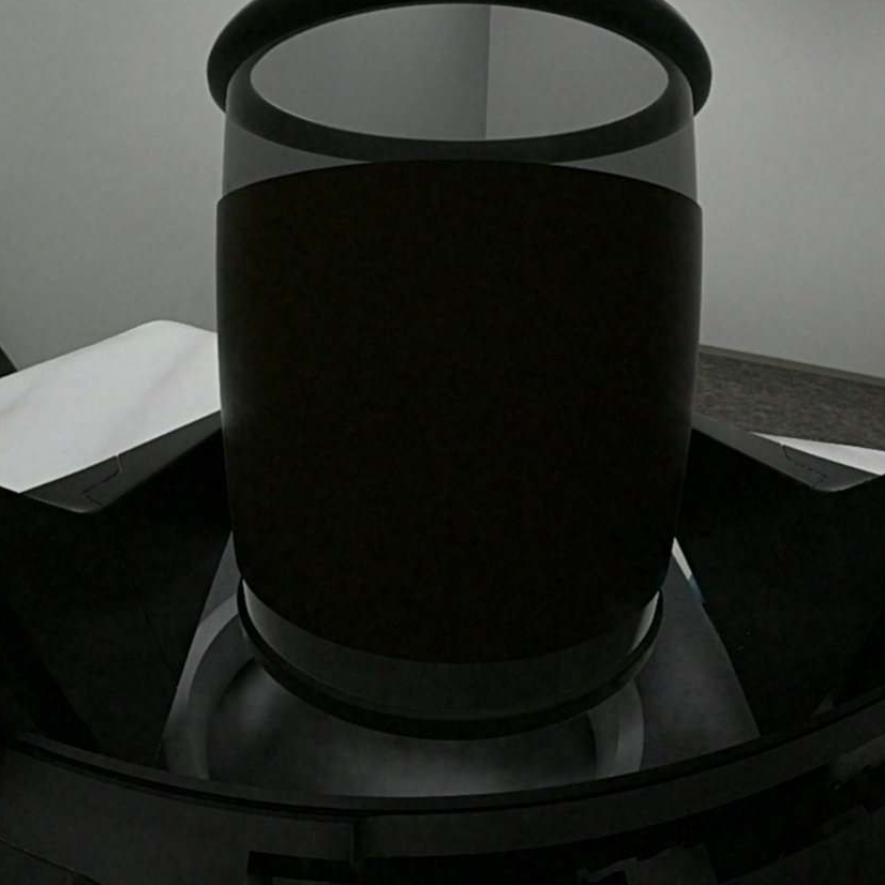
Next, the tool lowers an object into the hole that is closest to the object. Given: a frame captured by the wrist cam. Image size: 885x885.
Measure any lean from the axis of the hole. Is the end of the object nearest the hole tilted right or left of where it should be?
right
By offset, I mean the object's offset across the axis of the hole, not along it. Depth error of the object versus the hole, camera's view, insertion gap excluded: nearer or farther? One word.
farther
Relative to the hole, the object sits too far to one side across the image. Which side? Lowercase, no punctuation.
right
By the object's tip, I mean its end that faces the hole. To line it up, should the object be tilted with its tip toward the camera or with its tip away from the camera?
Tilt it 13° with its tip away from the camera.
